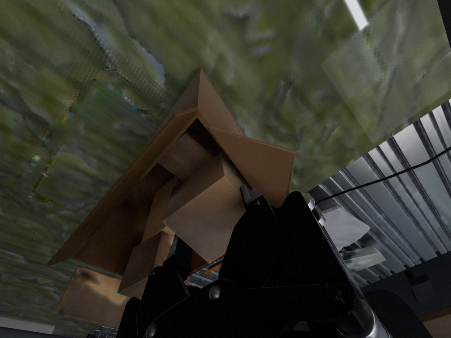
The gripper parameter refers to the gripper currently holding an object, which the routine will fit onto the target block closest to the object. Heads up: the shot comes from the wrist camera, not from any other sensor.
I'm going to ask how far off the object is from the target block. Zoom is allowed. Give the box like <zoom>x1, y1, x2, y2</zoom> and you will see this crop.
<zoom>130, 70, 330, 270</zoom>
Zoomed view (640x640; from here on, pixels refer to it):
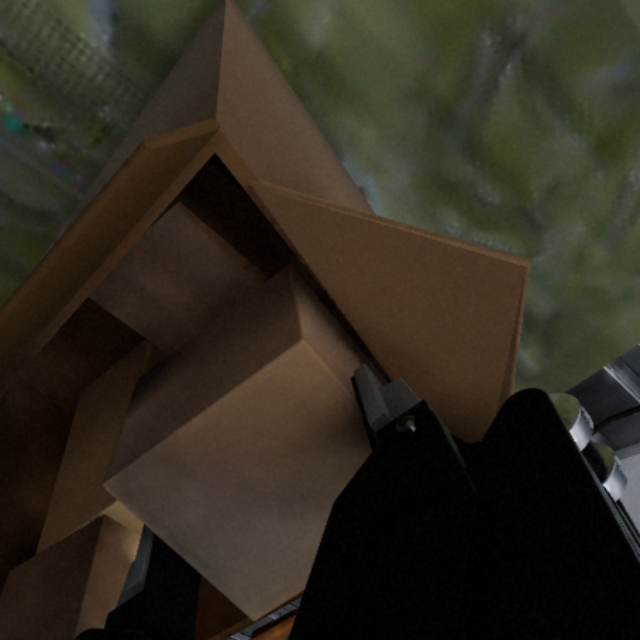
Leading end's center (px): [270, 386]
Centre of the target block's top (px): [180, 290]
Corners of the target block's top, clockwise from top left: [77, 291], [178, 199], [280, 289], [182, 366]
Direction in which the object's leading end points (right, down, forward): [-0.08, -0.38, 0.92]
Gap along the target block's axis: 64.2 mm
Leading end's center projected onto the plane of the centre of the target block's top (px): [264, 277]
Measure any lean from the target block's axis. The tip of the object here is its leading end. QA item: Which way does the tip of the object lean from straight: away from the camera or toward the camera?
The tip leans 14° away from the camera.
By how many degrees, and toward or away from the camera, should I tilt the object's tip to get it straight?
14 degrees, toward the camera.
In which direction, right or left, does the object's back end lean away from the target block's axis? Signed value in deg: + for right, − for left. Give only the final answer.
-1
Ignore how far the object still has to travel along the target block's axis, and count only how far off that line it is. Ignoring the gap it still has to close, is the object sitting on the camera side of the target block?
Yes
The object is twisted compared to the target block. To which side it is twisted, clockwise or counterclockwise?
Clockwise
